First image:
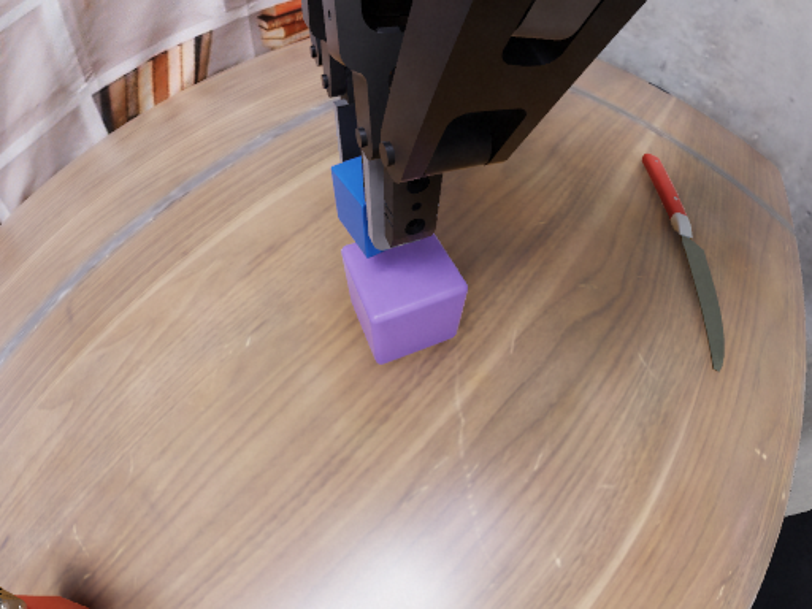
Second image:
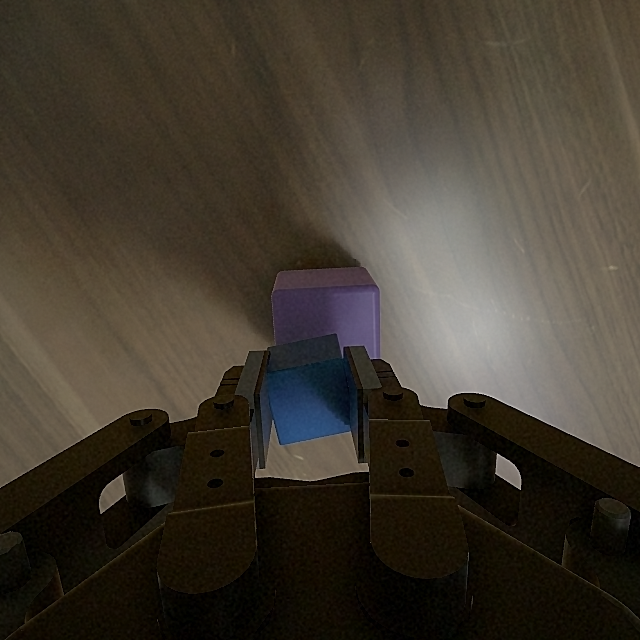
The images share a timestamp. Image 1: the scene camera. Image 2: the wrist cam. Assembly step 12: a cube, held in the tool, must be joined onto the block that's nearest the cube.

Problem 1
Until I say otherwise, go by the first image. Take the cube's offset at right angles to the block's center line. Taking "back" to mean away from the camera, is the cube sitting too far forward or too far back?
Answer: too far back

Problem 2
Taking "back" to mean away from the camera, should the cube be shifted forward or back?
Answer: forward

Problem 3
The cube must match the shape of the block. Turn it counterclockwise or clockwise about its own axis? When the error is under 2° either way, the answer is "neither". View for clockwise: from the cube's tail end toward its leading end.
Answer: Clockwise

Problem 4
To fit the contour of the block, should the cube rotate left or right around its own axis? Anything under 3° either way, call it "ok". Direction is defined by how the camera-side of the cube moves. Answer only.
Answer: Left

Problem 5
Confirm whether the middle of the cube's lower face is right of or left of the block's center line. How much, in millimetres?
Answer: Left, 8 mm
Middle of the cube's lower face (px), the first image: (381, 225)
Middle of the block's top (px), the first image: (402, 264)
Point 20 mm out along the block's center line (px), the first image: (402, 229)
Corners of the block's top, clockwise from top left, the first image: (340, 245), (426, 219), (469, 286), (372, 320)
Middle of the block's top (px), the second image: (327, 340)
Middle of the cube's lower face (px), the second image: (308, 372)
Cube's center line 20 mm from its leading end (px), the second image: (310, 396)
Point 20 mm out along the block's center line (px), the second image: (330, 359)
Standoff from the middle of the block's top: 17 mm
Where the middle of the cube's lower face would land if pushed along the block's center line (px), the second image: (308, 354)
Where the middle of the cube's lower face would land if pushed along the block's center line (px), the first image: (383, 255)
